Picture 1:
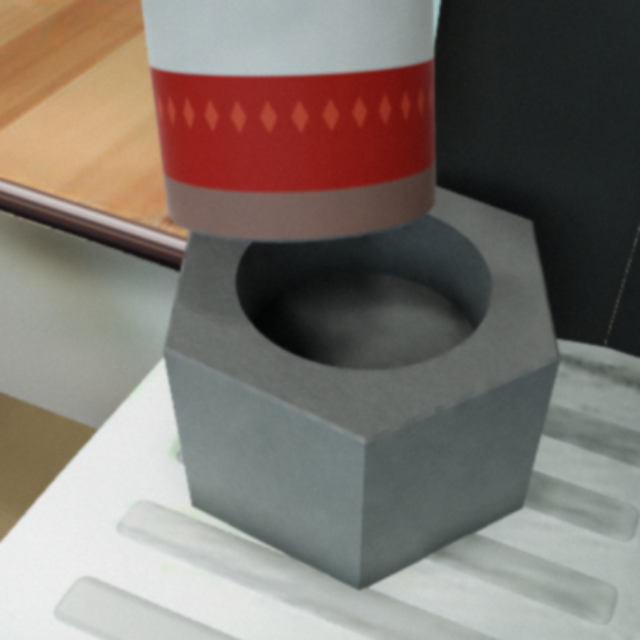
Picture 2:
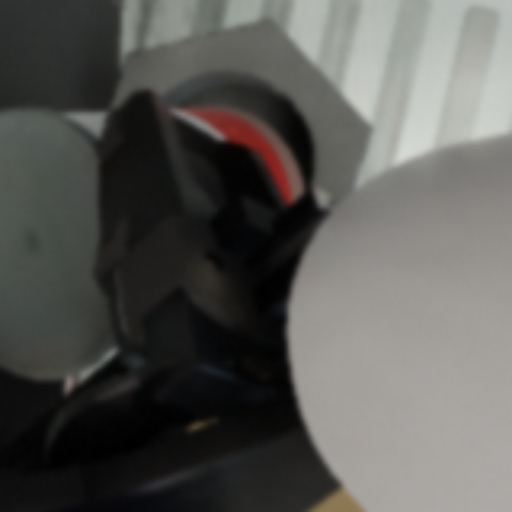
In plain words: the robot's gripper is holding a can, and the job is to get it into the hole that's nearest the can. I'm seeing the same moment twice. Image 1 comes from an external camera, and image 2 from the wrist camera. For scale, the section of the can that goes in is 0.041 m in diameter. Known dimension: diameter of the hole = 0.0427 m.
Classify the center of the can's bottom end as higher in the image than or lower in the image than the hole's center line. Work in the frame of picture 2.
lower
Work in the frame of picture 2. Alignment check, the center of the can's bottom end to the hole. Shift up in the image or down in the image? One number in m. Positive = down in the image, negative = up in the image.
-0.010
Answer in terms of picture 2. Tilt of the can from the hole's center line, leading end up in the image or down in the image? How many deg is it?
up, 8 degrees
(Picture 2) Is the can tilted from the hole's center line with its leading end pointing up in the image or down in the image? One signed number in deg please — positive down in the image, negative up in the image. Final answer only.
-8
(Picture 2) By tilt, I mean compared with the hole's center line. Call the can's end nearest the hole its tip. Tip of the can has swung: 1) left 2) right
2
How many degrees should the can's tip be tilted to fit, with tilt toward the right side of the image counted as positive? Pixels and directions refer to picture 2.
-21°
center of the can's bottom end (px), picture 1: [304, 206]
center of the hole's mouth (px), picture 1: [365, 277]
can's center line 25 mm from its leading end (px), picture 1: [292, 36]
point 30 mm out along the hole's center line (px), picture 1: [370, 118]
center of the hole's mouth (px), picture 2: [222, 162]
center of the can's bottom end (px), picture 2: [220, 202]
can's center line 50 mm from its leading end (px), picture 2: [72, 235]
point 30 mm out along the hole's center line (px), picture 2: [198, 151]
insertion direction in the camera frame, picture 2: [0.21, 0.02, 0.98]
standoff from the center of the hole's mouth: 0.014 m
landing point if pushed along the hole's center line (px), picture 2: [229, 203]
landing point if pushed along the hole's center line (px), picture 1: [306, 275]
